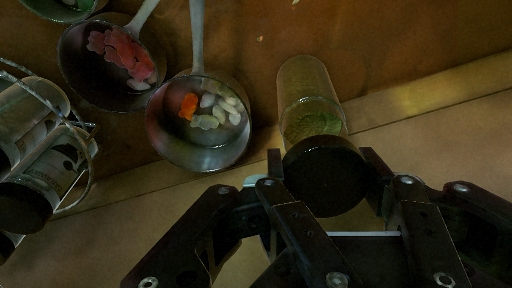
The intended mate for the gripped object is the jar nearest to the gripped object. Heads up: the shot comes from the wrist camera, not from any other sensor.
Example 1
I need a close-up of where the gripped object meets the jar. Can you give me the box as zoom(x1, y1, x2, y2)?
zoom(250, 80, 400, 230)
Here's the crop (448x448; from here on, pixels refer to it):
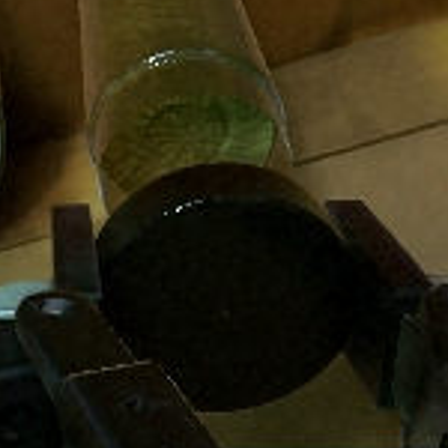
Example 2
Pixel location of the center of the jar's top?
(186, 142)
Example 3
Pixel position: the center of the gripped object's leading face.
(212, 273)
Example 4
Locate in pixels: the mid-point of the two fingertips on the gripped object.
(201, 247)
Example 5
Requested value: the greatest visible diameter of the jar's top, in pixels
174
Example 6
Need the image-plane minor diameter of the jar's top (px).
140
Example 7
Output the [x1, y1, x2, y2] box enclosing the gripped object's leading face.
[87, 161, 339, 371]
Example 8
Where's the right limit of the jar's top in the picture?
(273, 123)
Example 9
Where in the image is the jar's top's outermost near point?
(170, 69)
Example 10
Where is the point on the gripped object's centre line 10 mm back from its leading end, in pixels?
(222, 305)
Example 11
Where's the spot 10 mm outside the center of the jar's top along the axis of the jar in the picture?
(191, 168)
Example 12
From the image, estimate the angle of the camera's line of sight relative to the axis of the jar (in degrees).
34.8
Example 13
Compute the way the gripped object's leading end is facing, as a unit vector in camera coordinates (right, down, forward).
[0.02, -0.47, 0.88]
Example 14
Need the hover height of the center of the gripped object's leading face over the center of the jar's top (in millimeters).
43
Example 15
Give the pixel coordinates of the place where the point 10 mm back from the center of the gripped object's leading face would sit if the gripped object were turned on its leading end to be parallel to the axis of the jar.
(221, 312)
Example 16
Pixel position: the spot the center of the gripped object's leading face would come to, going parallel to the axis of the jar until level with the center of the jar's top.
(184, 141)
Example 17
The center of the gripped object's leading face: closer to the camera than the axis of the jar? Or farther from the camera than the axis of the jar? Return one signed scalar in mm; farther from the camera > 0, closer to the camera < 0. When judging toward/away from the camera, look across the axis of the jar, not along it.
0
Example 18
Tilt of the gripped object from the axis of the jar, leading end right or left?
left
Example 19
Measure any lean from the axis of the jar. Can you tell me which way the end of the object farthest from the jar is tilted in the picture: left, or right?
Right
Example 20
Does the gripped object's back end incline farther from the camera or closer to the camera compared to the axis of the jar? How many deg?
8.6° closer
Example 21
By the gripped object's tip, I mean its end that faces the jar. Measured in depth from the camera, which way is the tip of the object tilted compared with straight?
Away from the camera
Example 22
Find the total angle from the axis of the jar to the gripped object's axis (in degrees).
9.1
